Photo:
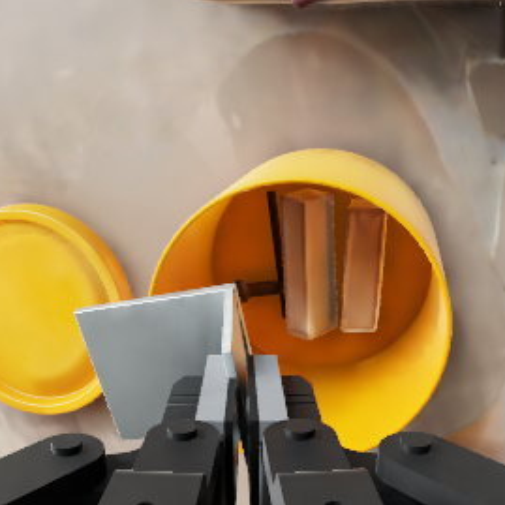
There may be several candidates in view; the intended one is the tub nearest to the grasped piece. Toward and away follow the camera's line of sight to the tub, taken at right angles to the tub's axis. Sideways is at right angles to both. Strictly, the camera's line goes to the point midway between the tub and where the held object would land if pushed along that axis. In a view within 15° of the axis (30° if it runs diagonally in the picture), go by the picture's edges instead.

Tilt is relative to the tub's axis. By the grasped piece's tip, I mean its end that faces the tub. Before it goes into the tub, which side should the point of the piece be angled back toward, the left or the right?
It should be angled back toward the right.

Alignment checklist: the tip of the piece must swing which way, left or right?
right

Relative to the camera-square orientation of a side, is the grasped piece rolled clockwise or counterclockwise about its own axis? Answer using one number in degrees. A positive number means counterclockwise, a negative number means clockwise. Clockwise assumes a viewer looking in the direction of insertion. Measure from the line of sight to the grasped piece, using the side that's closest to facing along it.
+25.4

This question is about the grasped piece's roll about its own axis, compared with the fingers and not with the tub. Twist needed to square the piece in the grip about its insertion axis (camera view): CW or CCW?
CW

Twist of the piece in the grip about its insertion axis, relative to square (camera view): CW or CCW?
CCW

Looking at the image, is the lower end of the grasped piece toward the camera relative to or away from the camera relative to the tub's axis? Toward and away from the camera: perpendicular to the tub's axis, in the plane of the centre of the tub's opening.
Toward

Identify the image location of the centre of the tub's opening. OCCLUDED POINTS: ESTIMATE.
(295, 332)

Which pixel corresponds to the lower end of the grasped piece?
(173, 366)

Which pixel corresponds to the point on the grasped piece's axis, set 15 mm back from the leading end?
(167, 396)

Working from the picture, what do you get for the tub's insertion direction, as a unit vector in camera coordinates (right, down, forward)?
[0.20, -0.33, 0.92]

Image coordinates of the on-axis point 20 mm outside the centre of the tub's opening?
(286, 355)

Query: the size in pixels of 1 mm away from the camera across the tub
2.5

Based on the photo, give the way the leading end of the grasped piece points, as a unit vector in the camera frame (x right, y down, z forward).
[-0.01, -0.39, 0.92]

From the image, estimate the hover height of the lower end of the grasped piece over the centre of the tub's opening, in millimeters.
80

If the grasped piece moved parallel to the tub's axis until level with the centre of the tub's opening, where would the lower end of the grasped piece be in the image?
(244, 271)
